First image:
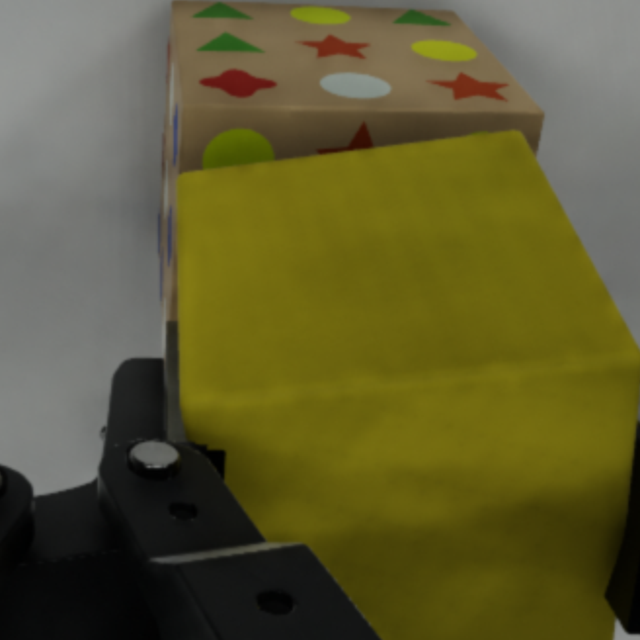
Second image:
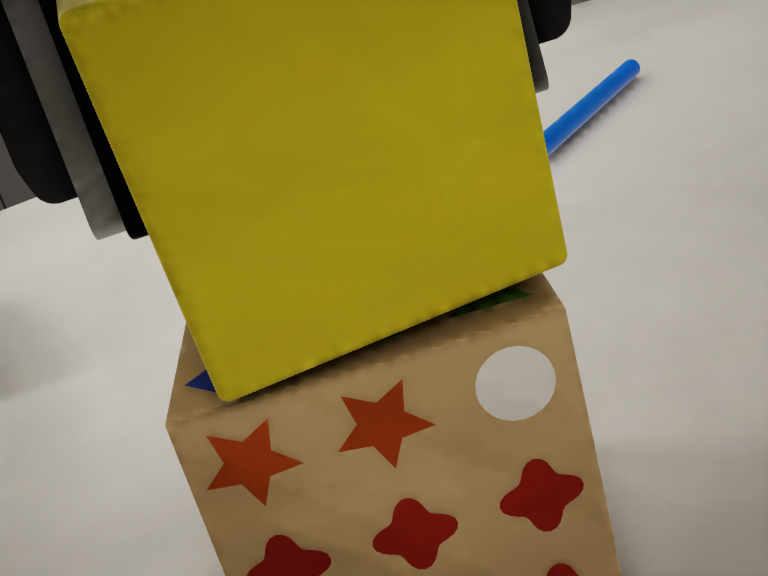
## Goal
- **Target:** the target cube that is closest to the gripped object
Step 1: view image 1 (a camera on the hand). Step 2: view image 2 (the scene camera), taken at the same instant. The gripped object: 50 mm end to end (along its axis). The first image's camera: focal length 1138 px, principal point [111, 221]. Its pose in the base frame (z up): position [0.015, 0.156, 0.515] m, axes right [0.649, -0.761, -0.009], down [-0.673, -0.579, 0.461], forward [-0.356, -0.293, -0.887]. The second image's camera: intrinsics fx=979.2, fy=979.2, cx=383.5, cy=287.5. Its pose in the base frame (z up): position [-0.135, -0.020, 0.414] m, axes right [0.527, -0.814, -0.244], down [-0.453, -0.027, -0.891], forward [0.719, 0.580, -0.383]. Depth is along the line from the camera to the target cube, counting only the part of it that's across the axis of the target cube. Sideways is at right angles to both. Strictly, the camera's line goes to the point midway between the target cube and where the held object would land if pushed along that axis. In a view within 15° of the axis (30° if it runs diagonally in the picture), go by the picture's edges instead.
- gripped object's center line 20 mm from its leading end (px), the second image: [311, 142]
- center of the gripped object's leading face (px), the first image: [354, 285]
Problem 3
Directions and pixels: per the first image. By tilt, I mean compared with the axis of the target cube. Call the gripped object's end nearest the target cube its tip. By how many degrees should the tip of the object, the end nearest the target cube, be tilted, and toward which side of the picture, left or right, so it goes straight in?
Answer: 4° to the left
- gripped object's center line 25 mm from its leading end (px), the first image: [379, 394]
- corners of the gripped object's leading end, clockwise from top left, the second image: [174, 262], [440, 160], [573, 264], [223, 409]
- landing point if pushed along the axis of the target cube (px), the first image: [350, 273]
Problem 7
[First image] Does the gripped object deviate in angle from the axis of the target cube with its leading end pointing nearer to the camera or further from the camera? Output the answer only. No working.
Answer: nearer
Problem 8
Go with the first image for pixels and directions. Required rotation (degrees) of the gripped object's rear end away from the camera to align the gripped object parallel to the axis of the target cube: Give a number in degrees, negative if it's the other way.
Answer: -5
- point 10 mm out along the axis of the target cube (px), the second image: [334, 224]
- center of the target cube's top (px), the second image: [351, 284]
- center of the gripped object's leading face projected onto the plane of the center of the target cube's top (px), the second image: [356, 285]
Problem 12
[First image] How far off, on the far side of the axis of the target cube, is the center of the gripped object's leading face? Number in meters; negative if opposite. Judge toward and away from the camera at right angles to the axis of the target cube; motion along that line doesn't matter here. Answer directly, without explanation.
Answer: 0.0010
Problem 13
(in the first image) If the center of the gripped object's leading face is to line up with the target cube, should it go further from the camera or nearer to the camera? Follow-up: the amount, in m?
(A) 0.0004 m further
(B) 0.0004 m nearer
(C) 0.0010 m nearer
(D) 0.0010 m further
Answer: C
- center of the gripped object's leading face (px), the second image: [350, 263]
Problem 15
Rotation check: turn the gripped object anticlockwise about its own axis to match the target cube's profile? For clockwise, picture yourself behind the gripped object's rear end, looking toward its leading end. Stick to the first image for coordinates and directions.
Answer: no
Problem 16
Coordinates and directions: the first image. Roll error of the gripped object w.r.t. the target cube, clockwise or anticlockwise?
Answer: anticlockwise
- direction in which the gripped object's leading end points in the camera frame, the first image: [0.04, -0.55, 0.84]
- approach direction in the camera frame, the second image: [0.24, 0.89, 0.38]
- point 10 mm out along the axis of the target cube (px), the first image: [357, 302]
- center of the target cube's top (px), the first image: [345, 269]
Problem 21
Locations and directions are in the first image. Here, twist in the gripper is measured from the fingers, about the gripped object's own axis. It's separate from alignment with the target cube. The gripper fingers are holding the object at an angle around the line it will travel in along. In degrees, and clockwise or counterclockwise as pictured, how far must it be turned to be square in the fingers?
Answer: 10 degrees, clockwise
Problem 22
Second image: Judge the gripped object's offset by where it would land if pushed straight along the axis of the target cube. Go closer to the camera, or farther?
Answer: Farther.
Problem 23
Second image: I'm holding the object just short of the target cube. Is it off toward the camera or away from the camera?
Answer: It's off toward the camera.
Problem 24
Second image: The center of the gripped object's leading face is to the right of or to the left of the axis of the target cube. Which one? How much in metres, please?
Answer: right, 0.0007 m
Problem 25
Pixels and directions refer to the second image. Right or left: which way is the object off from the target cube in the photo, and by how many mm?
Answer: Right, 0.7 mm
